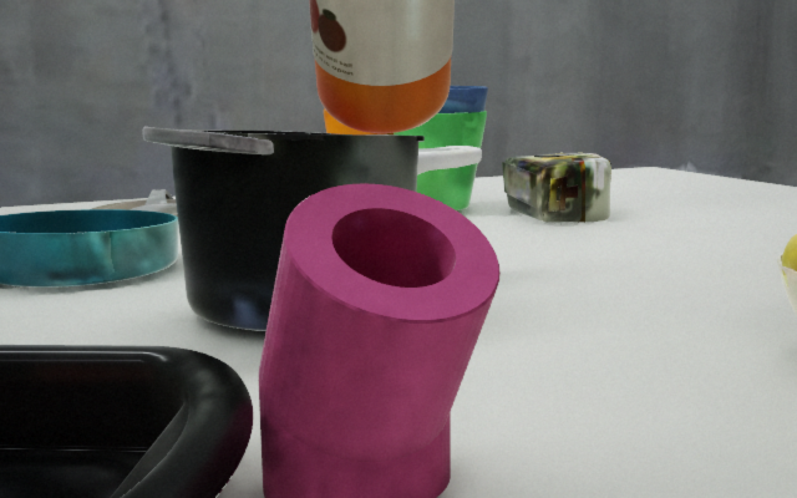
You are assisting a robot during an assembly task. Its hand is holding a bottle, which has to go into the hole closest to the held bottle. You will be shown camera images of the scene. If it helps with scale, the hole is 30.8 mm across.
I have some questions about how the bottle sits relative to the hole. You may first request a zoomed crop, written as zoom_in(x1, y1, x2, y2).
zoom_in(130, 0, 530, 400)
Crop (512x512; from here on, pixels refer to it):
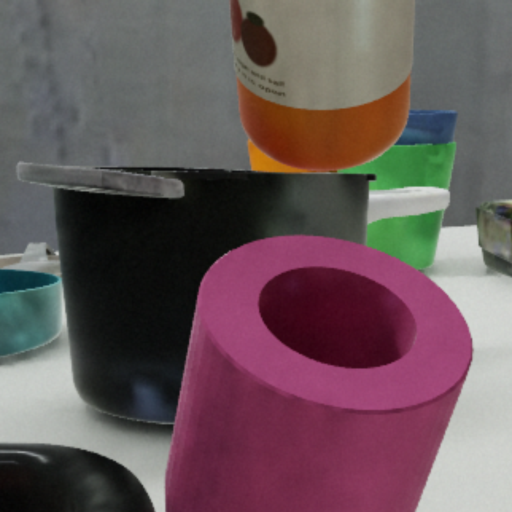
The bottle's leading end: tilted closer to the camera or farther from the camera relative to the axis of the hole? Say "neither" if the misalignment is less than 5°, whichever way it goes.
Farther
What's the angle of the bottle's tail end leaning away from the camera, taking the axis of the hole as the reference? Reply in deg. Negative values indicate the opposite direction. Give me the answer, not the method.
-8.1
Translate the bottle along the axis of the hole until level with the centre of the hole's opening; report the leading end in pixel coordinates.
(287, 292)
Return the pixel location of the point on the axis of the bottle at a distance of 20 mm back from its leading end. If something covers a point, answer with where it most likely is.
(322, 32)
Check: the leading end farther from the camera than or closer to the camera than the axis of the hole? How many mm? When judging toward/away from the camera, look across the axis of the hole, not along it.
Farther, 3 mm
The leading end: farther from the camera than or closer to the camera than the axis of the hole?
Farther
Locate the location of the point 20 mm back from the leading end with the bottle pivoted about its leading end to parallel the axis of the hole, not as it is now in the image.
(350, 28)
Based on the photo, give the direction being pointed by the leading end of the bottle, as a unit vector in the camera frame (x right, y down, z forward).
[0.01, 0.73, 0.69]
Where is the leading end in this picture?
(325, 135)
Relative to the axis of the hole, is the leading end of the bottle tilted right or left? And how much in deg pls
Right, 12.2°
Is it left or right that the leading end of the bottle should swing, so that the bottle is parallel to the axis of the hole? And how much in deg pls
Left, 12.2°
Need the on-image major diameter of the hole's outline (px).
162 px
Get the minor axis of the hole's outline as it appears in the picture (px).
95 px
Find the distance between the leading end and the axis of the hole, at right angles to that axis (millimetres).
11 mm
